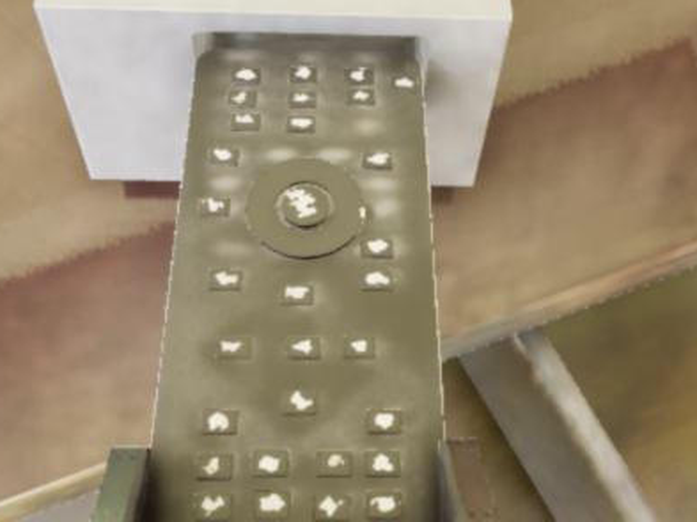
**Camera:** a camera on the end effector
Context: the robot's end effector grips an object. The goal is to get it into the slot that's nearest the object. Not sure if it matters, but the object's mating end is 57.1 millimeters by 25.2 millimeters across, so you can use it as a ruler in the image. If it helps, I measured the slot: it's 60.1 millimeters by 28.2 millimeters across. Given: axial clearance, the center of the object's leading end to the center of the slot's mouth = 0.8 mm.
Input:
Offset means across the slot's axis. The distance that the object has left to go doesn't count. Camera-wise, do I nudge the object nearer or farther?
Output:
nearer
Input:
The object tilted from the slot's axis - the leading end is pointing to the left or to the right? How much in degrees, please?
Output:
0°
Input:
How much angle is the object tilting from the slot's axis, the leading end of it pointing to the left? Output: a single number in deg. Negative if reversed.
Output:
0
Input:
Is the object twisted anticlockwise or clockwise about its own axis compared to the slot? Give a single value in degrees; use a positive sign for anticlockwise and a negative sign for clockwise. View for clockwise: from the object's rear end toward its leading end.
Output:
-1
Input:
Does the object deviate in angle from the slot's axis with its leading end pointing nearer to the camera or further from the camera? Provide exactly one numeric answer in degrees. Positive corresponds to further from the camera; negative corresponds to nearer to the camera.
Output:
0
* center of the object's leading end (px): (309, 78)
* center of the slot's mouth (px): (311, 71)
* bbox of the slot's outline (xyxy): [190, 30, 431, 107]
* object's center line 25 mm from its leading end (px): (307, 155)
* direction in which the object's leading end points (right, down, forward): [-0.02, -0.82, 0.57]
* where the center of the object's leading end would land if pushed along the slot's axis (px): (309, 75)
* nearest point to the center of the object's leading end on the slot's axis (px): (311, 73)
